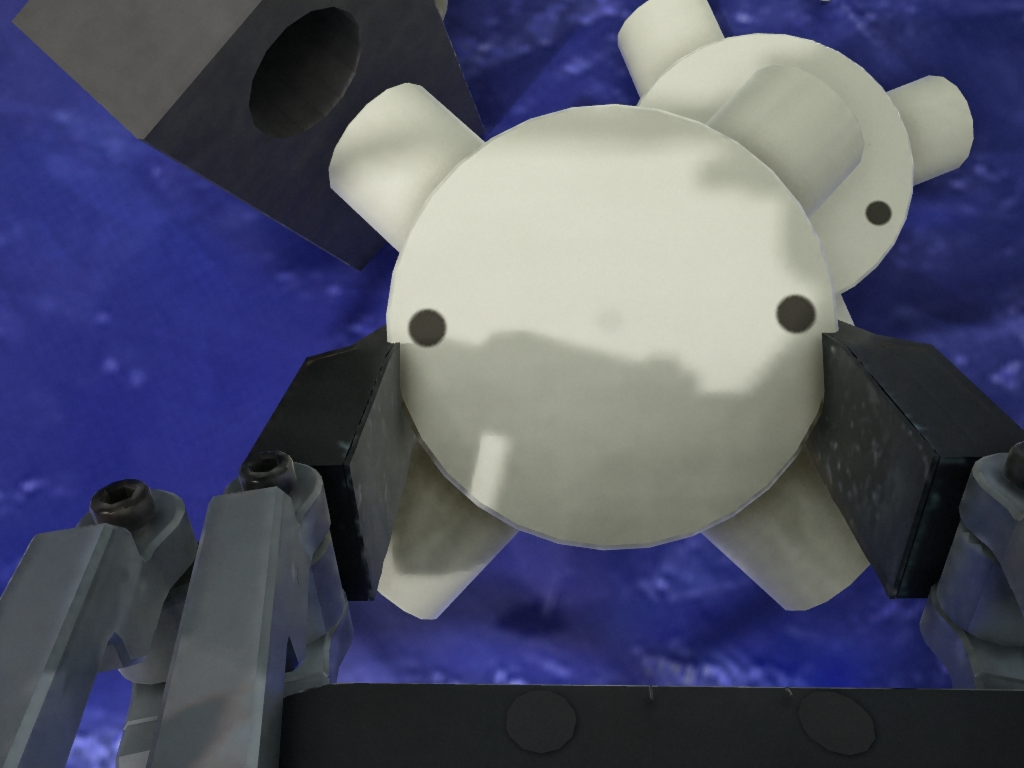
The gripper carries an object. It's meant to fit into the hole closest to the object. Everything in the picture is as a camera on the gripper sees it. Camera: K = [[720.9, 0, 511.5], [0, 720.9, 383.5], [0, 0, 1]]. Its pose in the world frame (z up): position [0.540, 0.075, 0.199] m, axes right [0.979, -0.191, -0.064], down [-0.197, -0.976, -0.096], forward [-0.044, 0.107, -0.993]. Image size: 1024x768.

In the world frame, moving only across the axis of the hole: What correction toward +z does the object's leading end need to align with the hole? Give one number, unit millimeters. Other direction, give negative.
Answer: 7.4
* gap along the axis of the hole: 13.4 mm
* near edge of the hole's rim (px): [271, 43]
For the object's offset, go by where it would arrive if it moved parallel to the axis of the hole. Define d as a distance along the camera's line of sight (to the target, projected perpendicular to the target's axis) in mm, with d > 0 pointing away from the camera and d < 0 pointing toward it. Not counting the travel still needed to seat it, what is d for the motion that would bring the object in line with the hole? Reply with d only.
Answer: -7.4
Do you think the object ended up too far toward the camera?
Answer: No
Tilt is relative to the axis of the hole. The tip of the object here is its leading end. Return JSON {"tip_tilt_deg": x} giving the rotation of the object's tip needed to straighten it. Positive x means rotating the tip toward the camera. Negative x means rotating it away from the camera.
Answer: {"tip_tilt_deg": -2}
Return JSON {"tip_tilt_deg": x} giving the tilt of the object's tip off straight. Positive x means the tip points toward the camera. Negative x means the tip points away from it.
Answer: {"tip_tilt_deg": 2}
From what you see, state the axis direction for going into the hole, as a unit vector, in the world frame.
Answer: [-0.59, 0.81, 0.00]
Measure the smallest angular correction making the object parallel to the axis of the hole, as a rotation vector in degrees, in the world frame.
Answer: [-2, -1, 1]
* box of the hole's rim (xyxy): [248, 8, 361, 137]
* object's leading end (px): [377, 139]
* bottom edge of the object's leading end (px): [333, 191]
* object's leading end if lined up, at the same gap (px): [362, 124]
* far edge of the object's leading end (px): [397, 157]
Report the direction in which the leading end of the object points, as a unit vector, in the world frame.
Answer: [-0.58, 0.81, 0.03]
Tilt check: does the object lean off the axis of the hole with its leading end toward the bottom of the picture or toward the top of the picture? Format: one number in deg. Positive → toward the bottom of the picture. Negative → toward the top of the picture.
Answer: -1
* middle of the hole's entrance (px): [308, 76]
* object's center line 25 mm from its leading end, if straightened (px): [476, 227]
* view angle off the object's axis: 65 degrees
